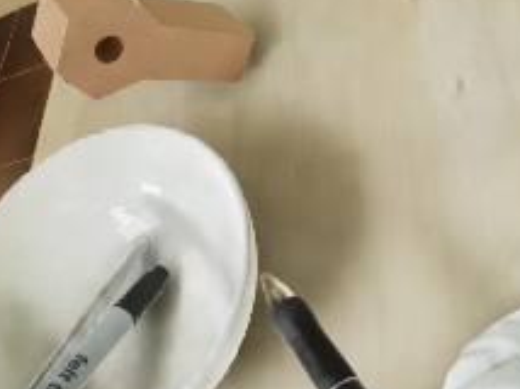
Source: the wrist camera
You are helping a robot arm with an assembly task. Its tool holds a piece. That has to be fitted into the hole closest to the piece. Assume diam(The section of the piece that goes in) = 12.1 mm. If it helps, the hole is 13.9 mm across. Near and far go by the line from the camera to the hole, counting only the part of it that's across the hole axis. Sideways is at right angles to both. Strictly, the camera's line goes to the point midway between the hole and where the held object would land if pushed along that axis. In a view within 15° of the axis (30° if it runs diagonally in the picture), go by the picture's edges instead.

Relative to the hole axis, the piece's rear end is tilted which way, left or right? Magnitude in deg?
Left, 4°

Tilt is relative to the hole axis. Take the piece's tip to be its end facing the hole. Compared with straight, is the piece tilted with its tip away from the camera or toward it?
It's tilted with its tip toward the camera.

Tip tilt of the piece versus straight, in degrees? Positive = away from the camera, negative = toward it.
-3°

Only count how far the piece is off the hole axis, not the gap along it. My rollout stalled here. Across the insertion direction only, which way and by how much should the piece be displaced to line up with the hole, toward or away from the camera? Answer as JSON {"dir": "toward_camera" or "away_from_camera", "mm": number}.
{"dir": "toward_camera", "mm": 2.1}

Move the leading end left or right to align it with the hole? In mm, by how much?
Right, 6.9 mm
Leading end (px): (264, 274)
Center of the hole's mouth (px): (109, 49)
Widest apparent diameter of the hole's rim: 31 px
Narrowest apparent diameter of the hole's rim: 25 px
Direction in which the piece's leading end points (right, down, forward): [-0.45, -0.56, 0.70]
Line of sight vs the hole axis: 34°
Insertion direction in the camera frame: [-0.49, -0.48, 0.73]
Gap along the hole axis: 146.7 mm
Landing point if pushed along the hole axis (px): (99, 61)
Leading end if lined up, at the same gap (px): (279, 257)
